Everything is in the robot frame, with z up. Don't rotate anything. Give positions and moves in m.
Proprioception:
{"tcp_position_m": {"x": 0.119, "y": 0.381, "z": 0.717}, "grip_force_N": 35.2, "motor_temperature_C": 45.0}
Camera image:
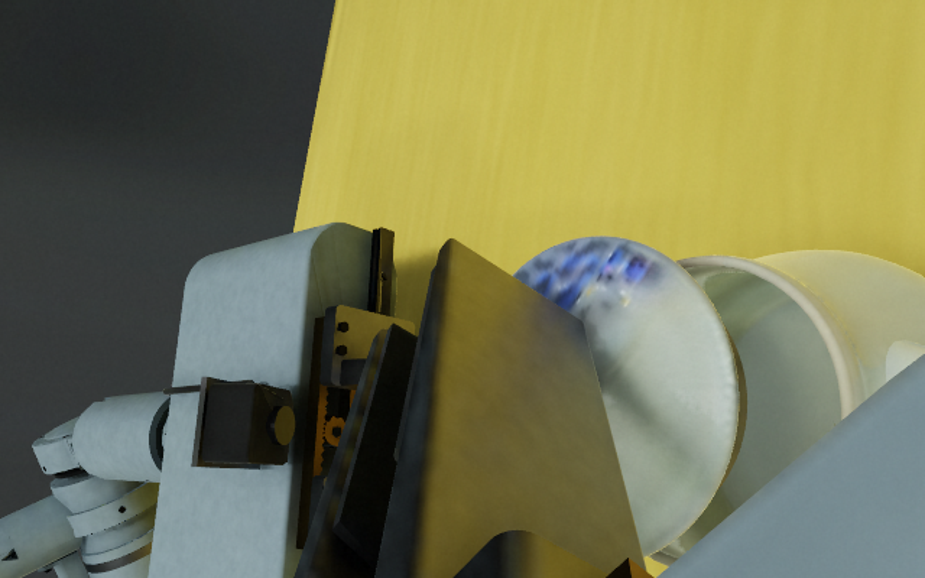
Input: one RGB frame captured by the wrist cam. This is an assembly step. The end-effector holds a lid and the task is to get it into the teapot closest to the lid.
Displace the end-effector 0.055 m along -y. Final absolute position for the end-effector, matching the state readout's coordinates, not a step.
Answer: {"x": 0.119, "y": 0.326, "z": 0.717}
